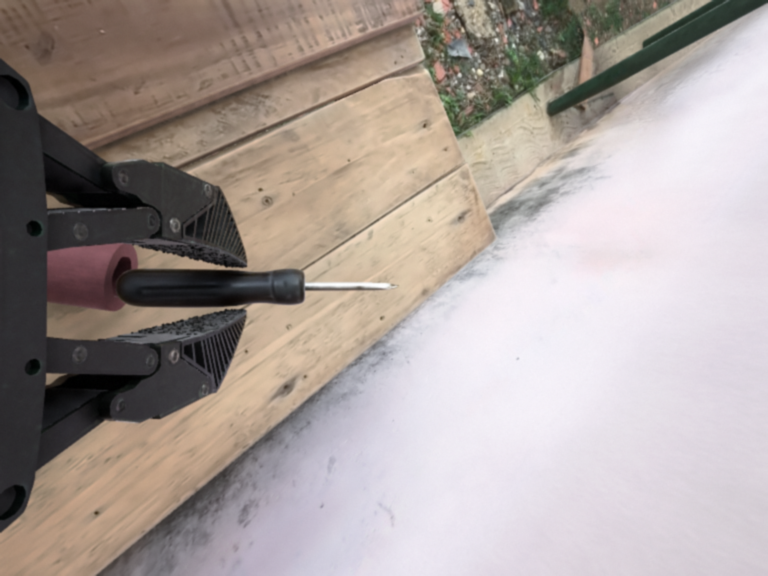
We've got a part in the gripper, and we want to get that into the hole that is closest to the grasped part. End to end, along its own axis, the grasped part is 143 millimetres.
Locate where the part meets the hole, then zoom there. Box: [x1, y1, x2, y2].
[60, 160, 300, 400]
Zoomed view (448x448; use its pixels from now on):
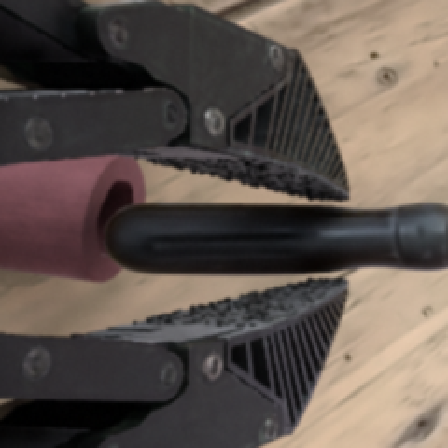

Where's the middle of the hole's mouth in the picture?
(116, 218)

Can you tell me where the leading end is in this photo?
(108, 237)

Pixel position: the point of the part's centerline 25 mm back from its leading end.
(210, 237)

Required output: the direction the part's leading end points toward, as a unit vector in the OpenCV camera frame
[-0.98, 0.00, -0.18]

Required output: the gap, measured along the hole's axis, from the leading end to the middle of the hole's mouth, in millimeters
2.8

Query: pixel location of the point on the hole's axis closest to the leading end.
(127, 220)

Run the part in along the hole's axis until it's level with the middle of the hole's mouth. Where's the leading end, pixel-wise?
(96, 235)

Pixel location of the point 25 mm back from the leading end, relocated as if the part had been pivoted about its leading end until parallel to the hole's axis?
(210, 253)

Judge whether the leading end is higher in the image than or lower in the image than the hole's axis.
Lower

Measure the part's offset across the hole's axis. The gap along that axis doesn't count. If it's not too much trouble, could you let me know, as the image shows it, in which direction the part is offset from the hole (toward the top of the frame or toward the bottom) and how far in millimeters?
Toward the bottom of the frame, 5.4 mm

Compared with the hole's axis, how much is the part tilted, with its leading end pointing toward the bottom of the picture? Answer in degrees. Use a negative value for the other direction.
10

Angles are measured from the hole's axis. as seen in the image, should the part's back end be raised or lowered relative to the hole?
it should be lowered.

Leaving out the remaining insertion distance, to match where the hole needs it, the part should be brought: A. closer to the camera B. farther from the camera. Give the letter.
B

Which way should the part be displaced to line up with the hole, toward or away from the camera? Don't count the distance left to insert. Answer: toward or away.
away
